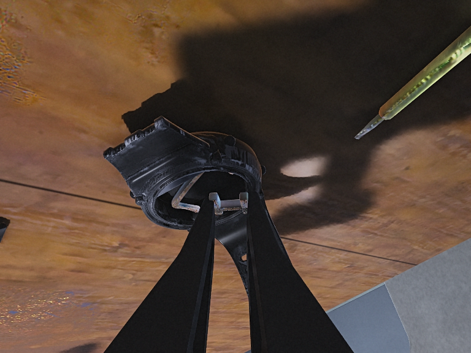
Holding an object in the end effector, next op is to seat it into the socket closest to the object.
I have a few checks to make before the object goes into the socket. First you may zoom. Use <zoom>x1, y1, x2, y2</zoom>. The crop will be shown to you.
<zoom>50, 20, 330, 300</zoom>
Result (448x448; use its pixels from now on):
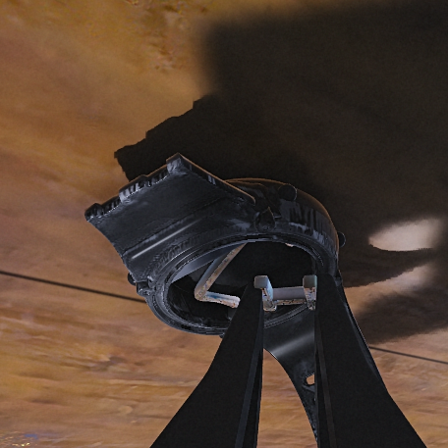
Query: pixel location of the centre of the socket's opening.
(244, 287)
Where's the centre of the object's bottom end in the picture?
(289, 286)
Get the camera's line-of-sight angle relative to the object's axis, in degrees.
64
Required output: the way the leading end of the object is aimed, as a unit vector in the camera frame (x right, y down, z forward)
[0.01, -0.87, 0.49]
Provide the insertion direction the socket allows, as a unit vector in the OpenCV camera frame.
[-0.22, -0.80, 0.55]
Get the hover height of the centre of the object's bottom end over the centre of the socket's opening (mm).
3.1
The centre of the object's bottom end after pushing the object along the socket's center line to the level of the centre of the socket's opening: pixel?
(286, 275)
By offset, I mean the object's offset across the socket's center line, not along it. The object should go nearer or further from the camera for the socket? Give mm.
Further, 0.9 mm.
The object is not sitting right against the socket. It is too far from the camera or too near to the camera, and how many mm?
Too near to the camera, by 0.9 mm.
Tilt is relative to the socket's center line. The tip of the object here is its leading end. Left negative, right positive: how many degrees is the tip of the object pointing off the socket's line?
13°
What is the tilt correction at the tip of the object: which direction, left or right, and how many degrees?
Left, 13°
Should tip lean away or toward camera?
away
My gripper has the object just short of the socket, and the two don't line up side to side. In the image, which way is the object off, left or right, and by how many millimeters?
Right, 10.2 mm
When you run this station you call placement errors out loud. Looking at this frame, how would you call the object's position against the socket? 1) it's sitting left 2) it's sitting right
2
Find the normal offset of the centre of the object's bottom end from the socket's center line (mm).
10.2
